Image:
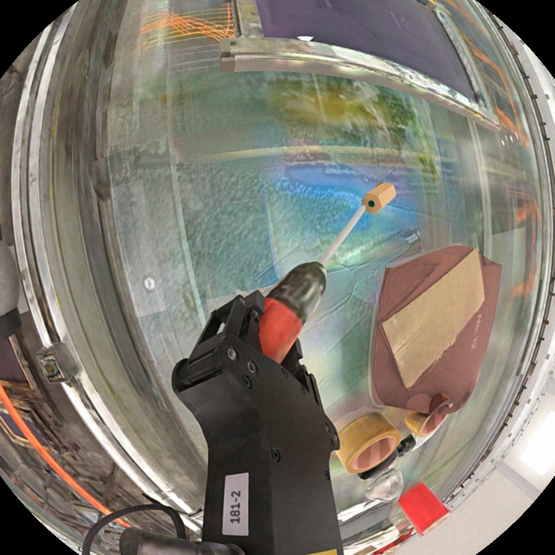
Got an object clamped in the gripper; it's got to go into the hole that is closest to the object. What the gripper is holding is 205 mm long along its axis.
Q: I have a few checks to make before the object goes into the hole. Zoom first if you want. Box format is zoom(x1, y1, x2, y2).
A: zoom(310, 150, 410, 250)
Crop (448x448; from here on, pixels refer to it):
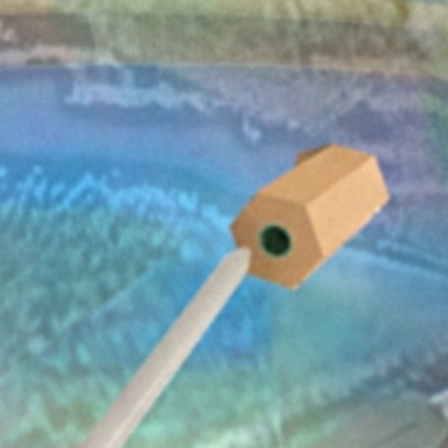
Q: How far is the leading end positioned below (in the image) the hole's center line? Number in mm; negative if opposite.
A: 3.5
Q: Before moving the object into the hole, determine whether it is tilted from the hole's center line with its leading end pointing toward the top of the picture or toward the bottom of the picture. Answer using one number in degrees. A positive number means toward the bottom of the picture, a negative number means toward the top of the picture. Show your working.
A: Leading end at (246, 250)
50 mm back along its center line: (153, 378)
If it were straight, that would be at (142, 327)
The difference has a component of 47.6 px toward the bottom of the picture
At about 4.73 px/mm, that's 47.6 / 4.73 = 10.1 mm
Its tail end leans asin(10.1 / 50) = 12° that way, so its leading end points toward the top of the picture
Answer: -12
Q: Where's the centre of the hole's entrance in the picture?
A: (275, 241)
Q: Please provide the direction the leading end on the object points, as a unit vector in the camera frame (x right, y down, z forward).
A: [0.59, -0.68, 0.45]
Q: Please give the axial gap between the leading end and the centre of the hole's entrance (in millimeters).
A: 2.4
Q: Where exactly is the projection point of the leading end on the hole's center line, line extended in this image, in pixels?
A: (271, 243)
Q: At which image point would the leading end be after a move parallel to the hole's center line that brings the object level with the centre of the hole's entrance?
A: (250, 247)
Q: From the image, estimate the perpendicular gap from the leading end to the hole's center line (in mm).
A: 6.5
